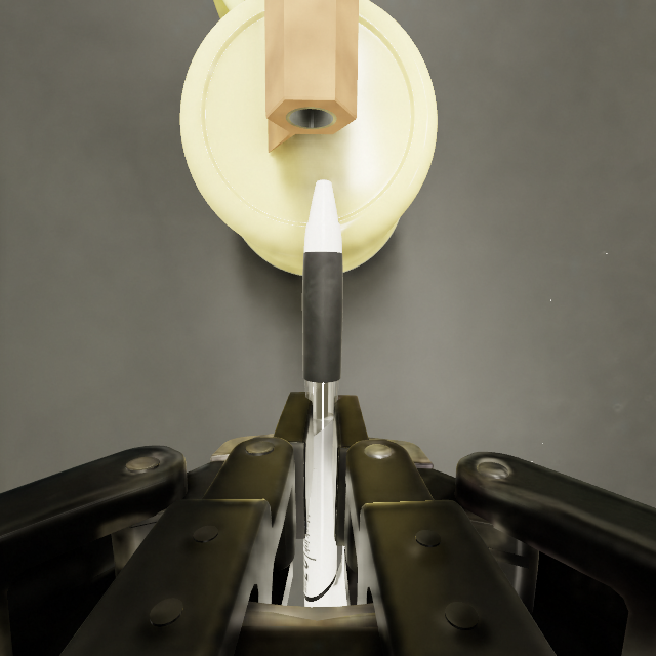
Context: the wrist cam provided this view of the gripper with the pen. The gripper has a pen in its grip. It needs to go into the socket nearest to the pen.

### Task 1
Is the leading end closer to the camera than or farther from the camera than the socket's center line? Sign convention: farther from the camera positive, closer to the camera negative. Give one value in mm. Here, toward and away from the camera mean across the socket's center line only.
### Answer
2.2
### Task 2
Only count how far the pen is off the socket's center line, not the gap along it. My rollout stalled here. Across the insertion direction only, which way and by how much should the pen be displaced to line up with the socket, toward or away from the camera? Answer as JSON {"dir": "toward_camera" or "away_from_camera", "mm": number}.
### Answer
{"dir": "toward_camera", "mm": 2.2}
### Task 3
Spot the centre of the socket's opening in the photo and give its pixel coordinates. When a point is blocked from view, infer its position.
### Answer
[311, 118]
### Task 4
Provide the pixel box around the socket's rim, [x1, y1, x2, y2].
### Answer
[289, 108, 333, 127]
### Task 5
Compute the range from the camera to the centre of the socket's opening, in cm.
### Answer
11.0 cm
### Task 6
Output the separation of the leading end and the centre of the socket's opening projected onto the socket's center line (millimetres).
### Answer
14.8
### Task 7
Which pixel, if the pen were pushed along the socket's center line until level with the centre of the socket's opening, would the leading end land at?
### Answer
[324, 122]
